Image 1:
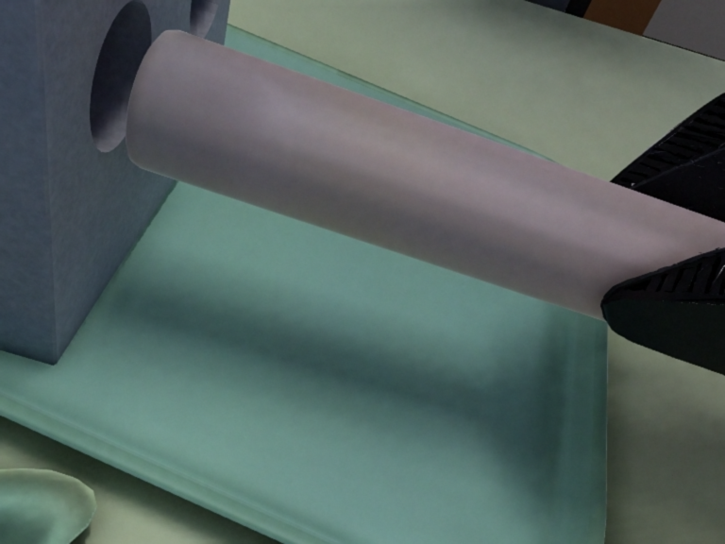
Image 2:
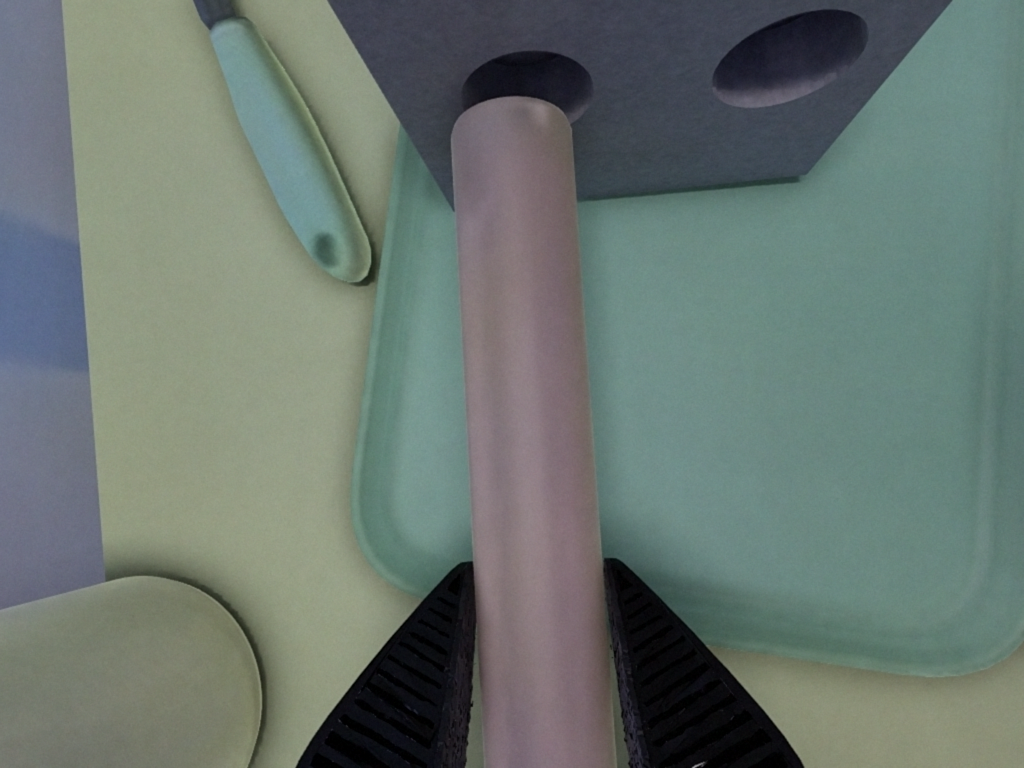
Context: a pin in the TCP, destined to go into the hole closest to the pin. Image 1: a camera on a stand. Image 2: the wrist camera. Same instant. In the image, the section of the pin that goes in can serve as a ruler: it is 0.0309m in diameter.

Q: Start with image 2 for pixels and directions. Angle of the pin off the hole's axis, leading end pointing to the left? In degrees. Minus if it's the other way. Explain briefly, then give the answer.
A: Leading end at (510, 128)
50 mm back along its center line: (523, 324)
If it were straight, that would be at (520, 324)
The difference has a component of 2.1 px to the right
At about 4.12 px/mm, that's 2.1 / 4.12 = 0.5 mm
Its rear end leans asin(0.5 / 50) = 1° that way, so its leading end points to the left
Final answer: 1

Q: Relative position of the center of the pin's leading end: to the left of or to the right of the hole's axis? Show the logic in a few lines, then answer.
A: Leading end at (510, 128), hole at (527, 99)
Gap along the axis ≈ 7.5 mm
Pushed straight in, it lands at (509, 100)
Its miss has a component of 17.8 px to the left
Scale that way ≈ 3.97 px/mm
Offset = 17.8 / 3.97 = 4.5 mm
Final answer: left

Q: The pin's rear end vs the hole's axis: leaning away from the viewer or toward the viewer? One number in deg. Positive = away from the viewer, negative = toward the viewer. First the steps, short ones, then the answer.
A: If it were straight, the pin would be seen about 59° from end-on
It's seen about 60° from end-on
Its rear end leans 60 - 59 = 1° away from the viewer, so its leading end points toward the viewer
Final answer: 1
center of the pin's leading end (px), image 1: (148, 96)
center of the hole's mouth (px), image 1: (122, 78)
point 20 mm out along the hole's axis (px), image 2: (531, 174)
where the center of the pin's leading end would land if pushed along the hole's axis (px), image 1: (114, 85)
